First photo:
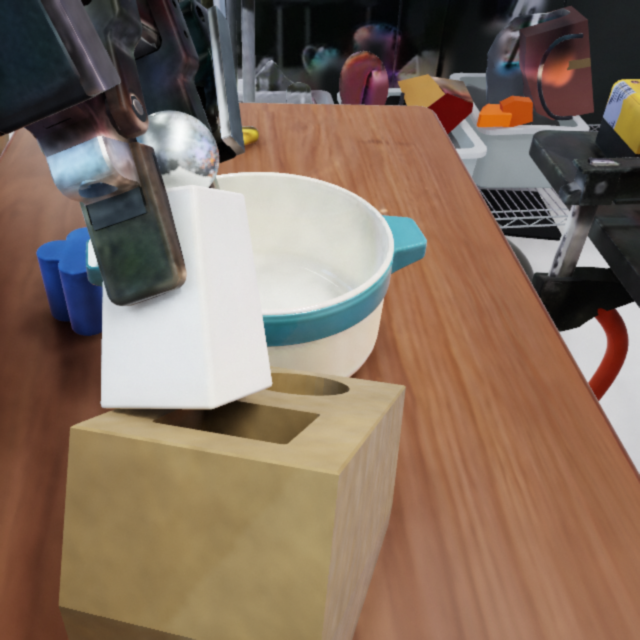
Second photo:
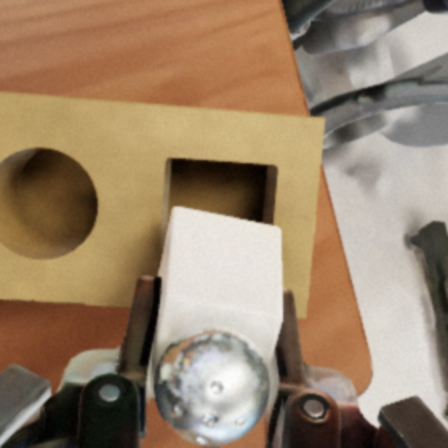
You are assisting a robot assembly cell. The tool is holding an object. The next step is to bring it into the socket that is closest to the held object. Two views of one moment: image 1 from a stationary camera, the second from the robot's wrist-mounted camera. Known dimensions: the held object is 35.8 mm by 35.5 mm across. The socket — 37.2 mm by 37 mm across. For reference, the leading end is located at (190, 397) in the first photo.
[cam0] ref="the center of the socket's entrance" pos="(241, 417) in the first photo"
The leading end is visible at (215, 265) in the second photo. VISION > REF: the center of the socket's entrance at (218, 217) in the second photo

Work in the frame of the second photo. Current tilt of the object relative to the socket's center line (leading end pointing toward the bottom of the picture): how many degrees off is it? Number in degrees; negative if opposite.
-10
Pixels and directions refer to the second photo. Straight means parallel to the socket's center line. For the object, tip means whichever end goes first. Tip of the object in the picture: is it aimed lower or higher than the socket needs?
higher
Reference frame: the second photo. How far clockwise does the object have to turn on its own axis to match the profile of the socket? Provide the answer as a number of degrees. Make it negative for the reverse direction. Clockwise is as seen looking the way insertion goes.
-8
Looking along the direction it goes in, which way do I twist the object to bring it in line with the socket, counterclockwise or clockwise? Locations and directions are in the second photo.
Twist it 8° counterclockwise.
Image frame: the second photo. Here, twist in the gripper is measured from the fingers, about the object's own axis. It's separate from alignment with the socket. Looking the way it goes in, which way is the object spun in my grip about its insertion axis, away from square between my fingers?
Clockwise
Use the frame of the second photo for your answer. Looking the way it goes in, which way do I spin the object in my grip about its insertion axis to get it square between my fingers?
Counterclockwise
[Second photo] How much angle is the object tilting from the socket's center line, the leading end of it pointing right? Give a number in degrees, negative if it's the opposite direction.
1
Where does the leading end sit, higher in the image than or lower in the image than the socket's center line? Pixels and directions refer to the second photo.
Lower
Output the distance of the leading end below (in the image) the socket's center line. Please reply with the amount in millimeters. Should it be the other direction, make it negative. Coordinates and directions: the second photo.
15.5
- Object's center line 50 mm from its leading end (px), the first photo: (176, 220)
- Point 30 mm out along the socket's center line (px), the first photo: (251, 311)
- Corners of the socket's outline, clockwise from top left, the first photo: (149, 421), (206, 396), (321, 414), (286, 445)
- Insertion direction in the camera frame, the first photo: [-0.10, 0.99, 0.11]
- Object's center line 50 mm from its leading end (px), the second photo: (213, 344)
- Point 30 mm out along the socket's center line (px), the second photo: (219, 233)
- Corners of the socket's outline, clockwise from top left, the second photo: (165, 156), (278, 165), (268, 275), (158, 268)
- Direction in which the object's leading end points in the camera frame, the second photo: [-0.02, -0.28, 0.96]
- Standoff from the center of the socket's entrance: 3.5 mm
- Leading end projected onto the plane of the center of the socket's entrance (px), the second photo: (215, 263)
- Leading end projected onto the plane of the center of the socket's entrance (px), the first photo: (189, 409)
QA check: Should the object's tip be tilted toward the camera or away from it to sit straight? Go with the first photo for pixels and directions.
The tip should be tilted 4° away from the camera.
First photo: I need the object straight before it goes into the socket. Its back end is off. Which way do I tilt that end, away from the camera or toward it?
Toward the camera.
